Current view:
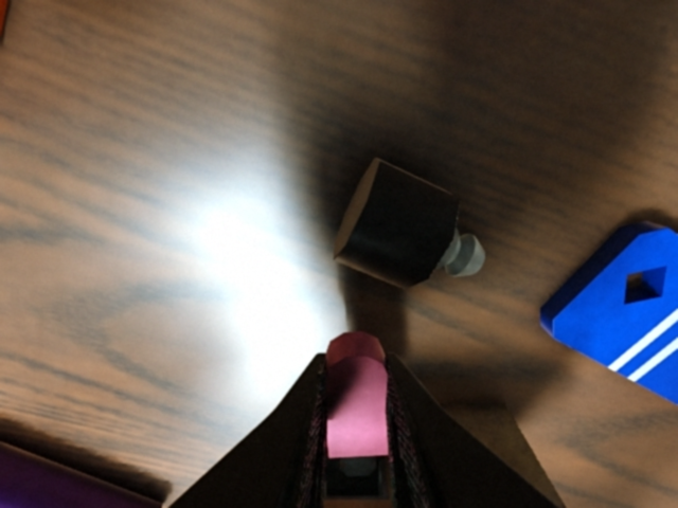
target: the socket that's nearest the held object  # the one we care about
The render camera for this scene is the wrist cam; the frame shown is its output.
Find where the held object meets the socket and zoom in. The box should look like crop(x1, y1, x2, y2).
crop(190, 258, 440, 508)
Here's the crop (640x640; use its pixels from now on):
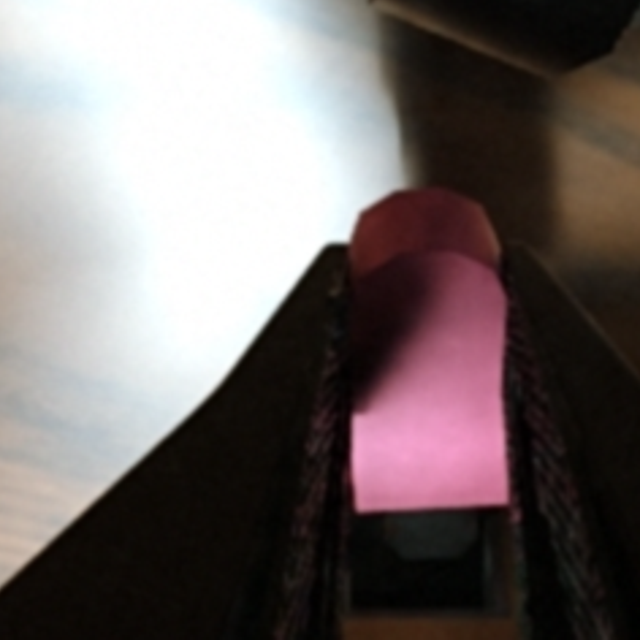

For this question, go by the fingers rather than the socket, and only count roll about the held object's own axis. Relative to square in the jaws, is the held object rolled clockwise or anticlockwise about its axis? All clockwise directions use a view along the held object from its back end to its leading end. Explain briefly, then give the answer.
Across its leading end, its midline runs from (396, 543) to (465, 539)
Square in the fingers, that would run from (396, 540) to (466, 541)
So it's rolled about 3° anticlockwise
Answer: anticlockwise

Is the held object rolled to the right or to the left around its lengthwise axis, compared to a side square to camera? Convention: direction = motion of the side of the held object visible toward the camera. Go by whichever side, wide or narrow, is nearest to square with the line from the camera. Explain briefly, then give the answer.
Across its leading end, its midline runs from (396, 543) to (465, 539)
Square to the camera, that would run from (396, 541) to (465, 541)
So it's rolled about 3° to the right
Answer: right

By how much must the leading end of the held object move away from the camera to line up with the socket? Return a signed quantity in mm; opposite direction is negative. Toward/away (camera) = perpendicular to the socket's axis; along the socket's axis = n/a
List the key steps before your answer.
Leading end at (431, 541), socket at (415, 559)
Gap along the axis ≈ 1.0 mm
Pushed straight in, it lands at (431, 545)
Its miss has a component of 14.3 px further from the camera
Scale that way ≈ 7.42 px/mm
Offset = 14.3 / 7.42 = 1.9 mm
Answer: -1.9

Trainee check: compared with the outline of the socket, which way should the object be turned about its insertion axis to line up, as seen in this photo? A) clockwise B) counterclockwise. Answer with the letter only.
A

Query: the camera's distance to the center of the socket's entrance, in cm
13.6 cm

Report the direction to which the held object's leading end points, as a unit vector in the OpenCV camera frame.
[0.04, 0.92, 0.40]
